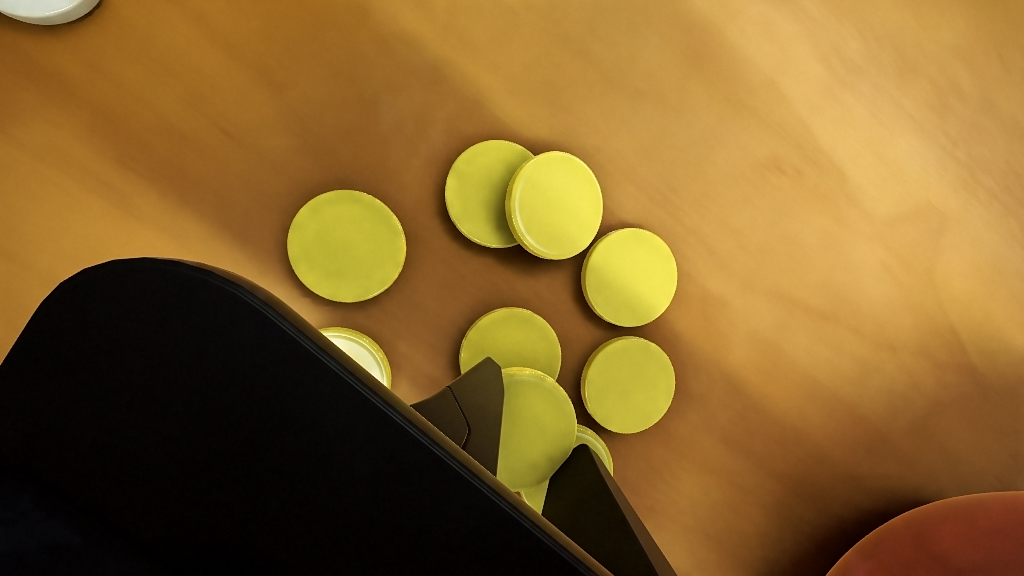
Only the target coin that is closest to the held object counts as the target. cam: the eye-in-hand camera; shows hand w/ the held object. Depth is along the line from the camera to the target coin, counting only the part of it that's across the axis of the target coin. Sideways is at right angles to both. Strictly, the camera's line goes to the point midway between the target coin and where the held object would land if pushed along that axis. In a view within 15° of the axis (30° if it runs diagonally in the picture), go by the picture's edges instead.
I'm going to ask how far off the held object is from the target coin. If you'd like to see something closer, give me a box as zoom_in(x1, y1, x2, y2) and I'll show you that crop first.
zoom_in(320, 280, 600, 560)
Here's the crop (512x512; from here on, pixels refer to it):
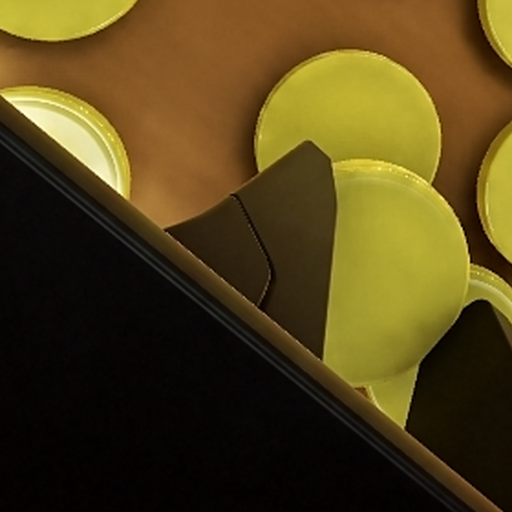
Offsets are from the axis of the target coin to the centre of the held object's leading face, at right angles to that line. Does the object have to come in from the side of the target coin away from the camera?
Yes
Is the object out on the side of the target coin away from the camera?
Yes
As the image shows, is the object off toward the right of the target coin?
No
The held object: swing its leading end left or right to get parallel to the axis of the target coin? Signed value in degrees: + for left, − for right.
0
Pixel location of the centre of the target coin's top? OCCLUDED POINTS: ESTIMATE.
[351, 146]
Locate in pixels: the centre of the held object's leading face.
[356, 266]
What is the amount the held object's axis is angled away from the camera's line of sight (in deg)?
24°
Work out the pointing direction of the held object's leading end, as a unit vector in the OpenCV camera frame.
[-0.18, -0.06, 0.98]
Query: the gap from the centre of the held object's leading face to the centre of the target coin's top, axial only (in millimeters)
16.5 mm
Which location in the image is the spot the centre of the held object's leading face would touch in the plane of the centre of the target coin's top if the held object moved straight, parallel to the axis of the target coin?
[336, 223]
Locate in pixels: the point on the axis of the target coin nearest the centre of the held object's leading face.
[373, 176]
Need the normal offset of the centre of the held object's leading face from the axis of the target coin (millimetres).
11.9 mm
